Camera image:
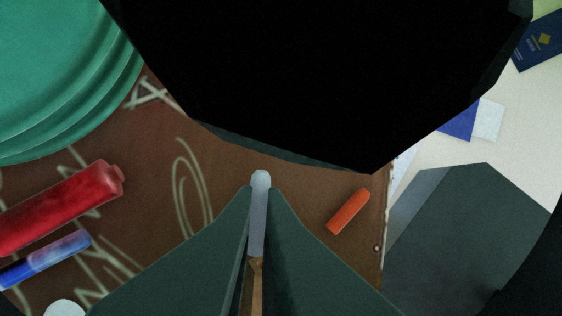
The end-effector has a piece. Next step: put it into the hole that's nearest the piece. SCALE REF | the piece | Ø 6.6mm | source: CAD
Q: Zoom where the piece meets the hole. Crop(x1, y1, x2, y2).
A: crop(180, 120, 370, 310)
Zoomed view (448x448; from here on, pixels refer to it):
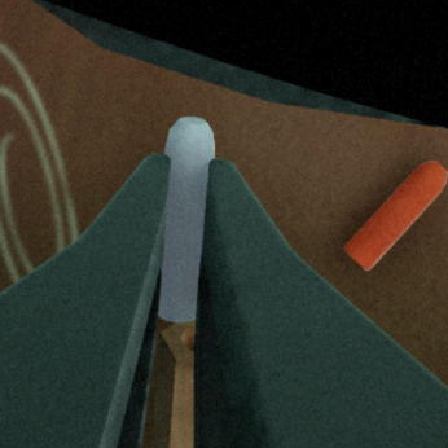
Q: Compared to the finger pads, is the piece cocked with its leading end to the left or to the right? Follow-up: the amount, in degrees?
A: Right, 1°
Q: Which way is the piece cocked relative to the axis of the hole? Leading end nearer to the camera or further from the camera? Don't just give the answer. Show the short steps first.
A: Leading end at (177, 313)
20 mm back along its center line: (187, 177)
If it were straight, that would be at (187, 185)
The difference has a component of 8.6 px further from the camera
At about 3.38 px/mm, that's 8.6 / 3.38 = 2.5 mm
Its rear end leans asin(2.5 / 20) = 7° that way, so its leading end points nearer to the camera
Final answer: Nearer
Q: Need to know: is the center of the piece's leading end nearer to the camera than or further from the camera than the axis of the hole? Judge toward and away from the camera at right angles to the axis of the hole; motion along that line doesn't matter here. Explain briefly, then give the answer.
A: Leading end at (177, 313), hole at (206, 339)
Gap along the axis ≈ 8.3 mm
Pushed straight in, it lands at (173, 362)
Its miss has a component of 25.8 px nearer to the camera
Scale that way ≈ 4.2 px/mm
Offset = 25.8 / 4.2 = 6.1 mm
Final answer: Nearer
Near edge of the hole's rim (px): (205, 354)
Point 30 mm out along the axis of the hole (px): (222, 156)
